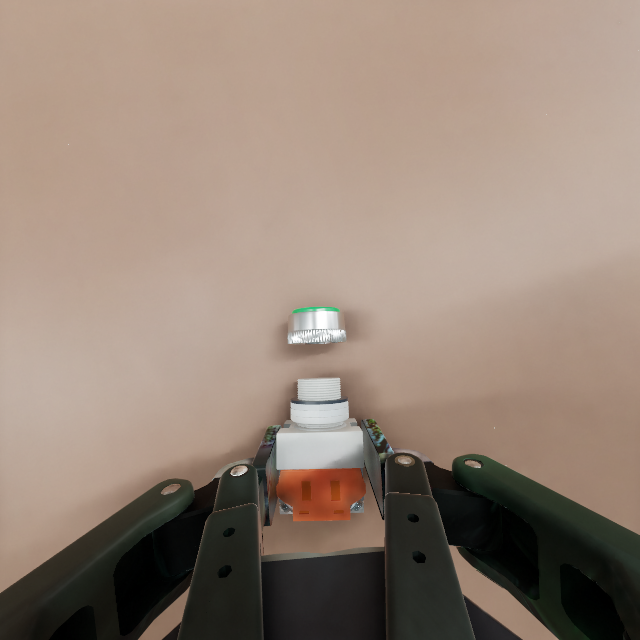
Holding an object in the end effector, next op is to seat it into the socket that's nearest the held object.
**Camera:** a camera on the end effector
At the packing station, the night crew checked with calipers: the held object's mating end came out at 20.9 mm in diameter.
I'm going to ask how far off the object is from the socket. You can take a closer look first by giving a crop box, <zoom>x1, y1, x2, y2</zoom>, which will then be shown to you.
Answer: <zoom>220, 300, 440, 520</zoom>
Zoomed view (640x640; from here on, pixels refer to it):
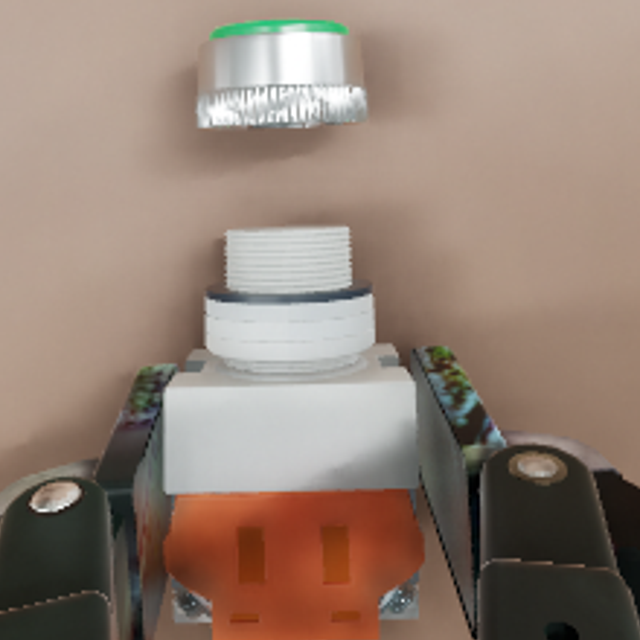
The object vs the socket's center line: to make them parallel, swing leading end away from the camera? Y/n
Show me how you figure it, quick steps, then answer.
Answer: If it were straight, the object would be seen about 96° from end-on
It's seen about 92° from end-on
Its tail end leans 96 - 92 = 4° towards the camera, so its leading end points away from the camera
So: no
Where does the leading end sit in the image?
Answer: [287, 228]
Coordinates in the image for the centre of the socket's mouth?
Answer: [282, 126]
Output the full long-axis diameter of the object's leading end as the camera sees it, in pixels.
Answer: 125 px
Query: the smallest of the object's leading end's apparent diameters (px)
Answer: 5 px
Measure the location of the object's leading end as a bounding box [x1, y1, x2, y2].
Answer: [225, 225, 349, 231]
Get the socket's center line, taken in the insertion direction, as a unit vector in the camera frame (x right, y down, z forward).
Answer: [-0.04, -0.99, 0.11]
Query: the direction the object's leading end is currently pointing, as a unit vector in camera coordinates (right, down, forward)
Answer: [-0.03, -0.98, 0.18]
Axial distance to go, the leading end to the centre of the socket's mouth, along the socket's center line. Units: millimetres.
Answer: 17.2 mm
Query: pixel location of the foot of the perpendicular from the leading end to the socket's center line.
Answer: [287, 229]
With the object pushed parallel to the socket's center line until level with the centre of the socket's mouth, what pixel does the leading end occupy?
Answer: [283, 126]
